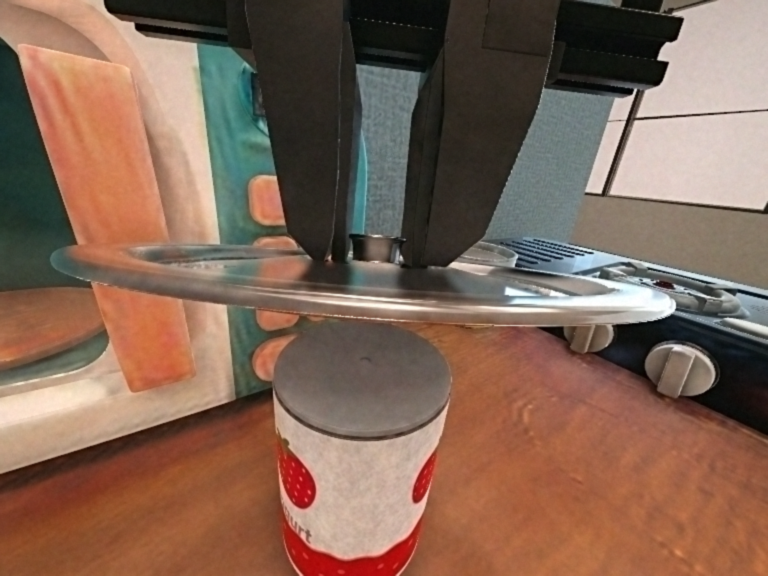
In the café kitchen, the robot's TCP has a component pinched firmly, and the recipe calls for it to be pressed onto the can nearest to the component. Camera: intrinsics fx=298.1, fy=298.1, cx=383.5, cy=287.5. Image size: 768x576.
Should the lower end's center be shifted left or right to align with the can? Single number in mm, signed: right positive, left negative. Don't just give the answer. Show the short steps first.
Lower end at (374, 277), can at (364, 359)
Gap along the axis ≈ 22.6 mm
Pushed straight on, it lands at (367, 360)
Its miss has a component of 2.5 px right
Scale that way ≈ 3.88 px/mm
Offset = 2.5 / 3.88 = 0.6 mm
=> -0.6
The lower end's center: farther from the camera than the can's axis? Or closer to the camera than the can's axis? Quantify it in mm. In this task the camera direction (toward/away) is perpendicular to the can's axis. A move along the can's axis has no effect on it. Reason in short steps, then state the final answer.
Lower end at (374, 277), can at (364, 359)
Gap along the axis ≈ 22.6 mm
Pushed straight on, it lands at (367, 360)
Its miss has a component of 0.1 px closer to the camera
Scale that way ≈ 2.29 px/mm
Offset = 0.1 / 2.29 = 0.0 mm
=> 0.0 mm
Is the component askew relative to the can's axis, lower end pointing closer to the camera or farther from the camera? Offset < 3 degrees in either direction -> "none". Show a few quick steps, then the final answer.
If it were straight, the component would be seen about 71° from end-on
It's seen about 84° from end-on
Its top leans 84 - 71 = 13° farther from the camera, so its lower end points closer to the camera
=> closer
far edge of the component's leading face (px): (375, 265)
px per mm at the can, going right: 3.9
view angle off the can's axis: 55 degrees
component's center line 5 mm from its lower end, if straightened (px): (376, 256)
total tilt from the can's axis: 13 degrees
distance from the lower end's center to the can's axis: 0.7 mm
